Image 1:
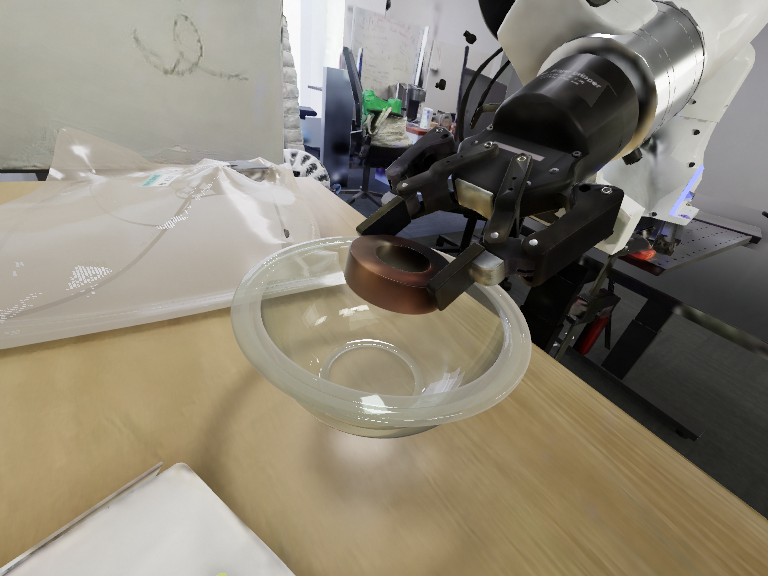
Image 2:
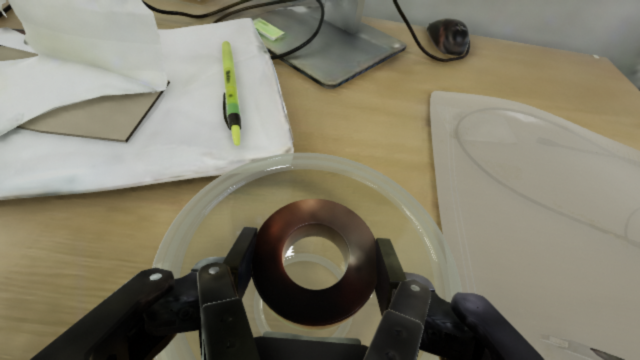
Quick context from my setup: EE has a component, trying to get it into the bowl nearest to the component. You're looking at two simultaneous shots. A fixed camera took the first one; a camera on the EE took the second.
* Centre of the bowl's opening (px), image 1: [386, 294]
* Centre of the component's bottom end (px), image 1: [394, 283]
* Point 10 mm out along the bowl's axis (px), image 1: [388, 280]
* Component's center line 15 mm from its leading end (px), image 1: [401, 262]
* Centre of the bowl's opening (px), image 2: [312, 259]
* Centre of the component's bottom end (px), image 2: [314, 265]
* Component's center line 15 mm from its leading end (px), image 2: [315, 256]
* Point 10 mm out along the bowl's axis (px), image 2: [314, 251]
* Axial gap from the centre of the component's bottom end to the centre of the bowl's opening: 5.9 mm
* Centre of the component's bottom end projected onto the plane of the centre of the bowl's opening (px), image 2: [313, 269]
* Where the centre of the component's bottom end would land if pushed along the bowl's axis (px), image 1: [393, 291]
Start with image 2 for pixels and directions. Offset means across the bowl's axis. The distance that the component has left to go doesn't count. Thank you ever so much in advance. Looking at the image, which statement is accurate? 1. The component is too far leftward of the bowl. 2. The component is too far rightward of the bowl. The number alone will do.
2
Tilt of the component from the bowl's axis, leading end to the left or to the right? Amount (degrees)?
Right, 1°
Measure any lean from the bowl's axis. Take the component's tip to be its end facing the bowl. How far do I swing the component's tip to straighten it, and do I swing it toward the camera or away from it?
6°, toward the camera
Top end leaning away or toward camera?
toward
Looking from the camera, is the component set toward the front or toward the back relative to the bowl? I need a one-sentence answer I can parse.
It is set toward the front.
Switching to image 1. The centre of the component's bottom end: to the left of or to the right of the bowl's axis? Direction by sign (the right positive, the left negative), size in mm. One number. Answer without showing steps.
4.1
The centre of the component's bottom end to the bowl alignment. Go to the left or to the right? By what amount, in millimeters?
Left, 4.1 mm
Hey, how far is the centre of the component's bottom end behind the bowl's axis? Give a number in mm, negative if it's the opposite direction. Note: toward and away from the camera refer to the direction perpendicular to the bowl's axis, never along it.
5.0
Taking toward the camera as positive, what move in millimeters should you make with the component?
5.0 mm
